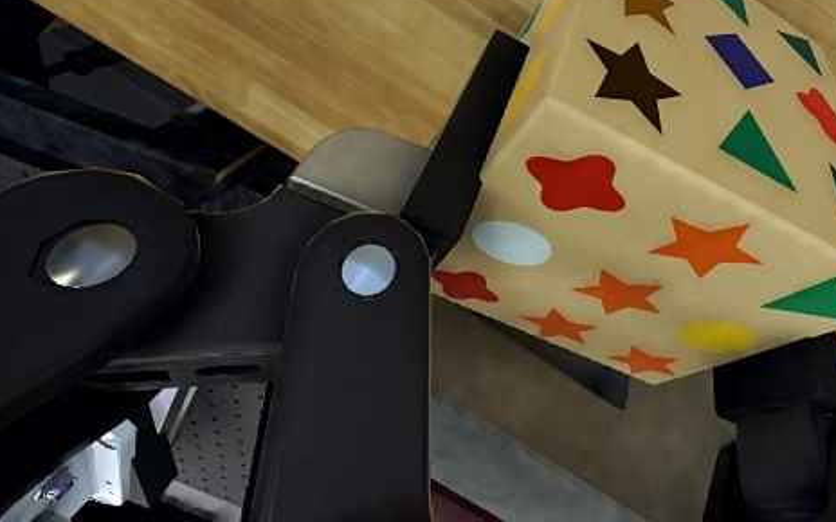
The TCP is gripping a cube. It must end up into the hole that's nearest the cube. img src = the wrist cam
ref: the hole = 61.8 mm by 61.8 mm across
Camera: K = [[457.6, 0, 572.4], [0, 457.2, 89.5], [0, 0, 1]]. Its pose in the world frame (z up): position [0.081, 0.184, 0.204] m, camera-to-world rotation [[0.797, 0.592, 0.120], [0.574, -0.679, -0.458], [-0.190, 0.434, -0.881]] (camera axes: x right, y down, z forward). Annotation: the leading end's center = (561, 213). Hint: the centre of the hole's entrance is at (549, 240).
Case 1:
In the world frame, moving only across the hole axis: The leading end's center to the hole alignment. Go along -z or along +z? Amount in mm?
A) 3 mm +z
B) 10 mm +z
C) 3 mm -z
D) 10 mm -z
D

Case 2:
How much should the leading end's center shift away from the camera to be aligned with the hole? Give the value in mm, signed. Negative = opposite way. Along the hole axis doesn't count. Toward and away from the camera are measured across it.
+12

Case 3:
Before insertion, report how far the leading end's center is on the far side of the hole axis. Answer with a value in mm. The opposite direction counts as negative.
-12

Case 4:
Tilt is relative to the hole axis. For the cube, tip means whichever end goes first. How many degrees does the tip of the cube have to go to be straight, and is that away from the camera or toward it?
12°, toward the camera

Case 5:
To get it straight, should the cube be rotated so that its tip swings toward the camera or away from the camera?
Toward the camera

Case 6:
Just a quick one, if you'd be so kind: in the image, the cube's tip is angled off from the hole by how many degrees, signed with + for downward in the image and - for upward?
-3°

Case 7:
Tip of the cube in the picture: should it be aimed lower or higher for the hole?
lower

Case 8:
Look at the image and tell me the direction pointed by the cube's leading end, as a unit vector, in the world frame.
[0.02, -0.98, -0.21]

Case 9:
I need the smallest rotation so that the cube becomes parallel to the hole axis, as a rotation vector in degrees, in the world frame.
[-12, 0, -1]

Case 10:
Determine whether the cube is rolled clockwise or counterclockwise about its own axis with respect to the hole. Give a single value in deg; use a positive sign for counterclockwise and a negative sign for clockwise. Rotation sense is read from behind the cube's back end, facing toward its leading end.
+9

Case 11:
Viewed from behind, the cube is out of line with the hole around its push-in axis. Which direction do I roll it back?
Clockwise

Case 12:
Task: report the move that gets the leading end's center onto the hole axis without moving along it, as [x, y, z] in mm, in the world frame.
[6.6, 0.0, -10.0]
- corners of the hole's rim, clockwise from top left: (496, 120), (642, 225), (627, 415), (396, 265)
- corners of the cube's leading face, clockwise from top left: (491, 79), (660, 171), (652, 387), (395, 282)
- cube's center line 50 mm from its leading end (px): (706, 88)
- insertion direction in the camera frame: [-0.57, 0.68, 0.46]
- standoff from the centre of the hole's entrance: 19 mm
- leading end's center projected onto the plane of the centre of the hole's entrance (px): (519, 254)
